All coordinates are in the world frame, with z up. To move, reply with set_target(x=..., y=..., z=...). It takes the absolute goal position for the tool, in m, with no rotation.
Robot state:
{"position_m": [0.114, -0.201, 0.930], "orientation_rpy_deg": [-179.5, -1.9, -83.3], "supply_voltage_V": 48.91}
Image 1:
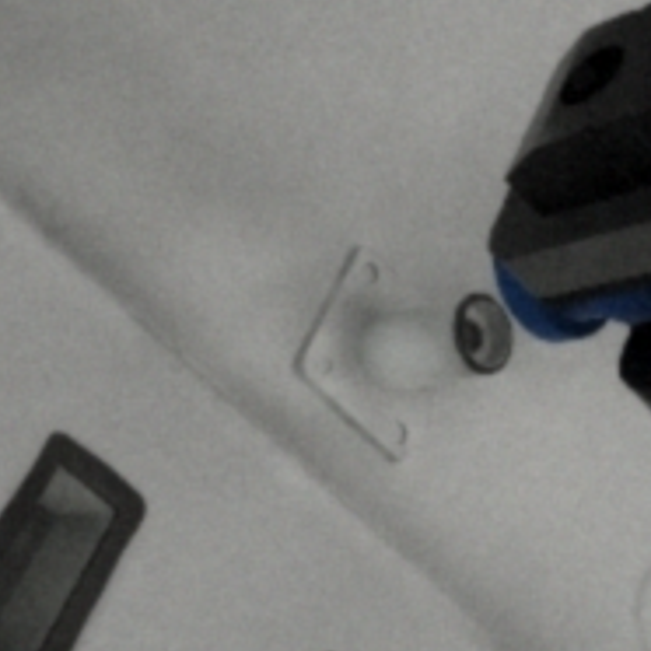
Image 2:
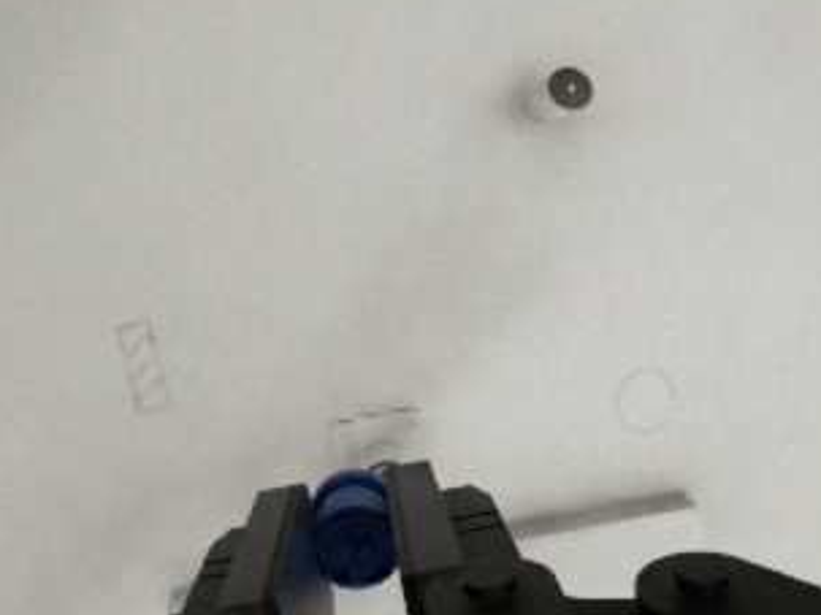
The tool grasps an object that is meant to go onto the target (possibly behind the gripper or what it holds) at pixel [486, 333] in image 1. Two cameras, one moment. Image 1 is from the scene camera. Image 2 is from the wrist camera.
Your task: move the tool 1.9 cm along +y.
set_target(x=0.114, y=-0.182, z=0.930)
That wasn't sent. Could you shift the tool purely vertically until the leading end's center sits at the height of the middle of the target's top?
set_target(x=0.114, y=-0.201, z=0.918)
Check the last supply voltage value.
48.91 V
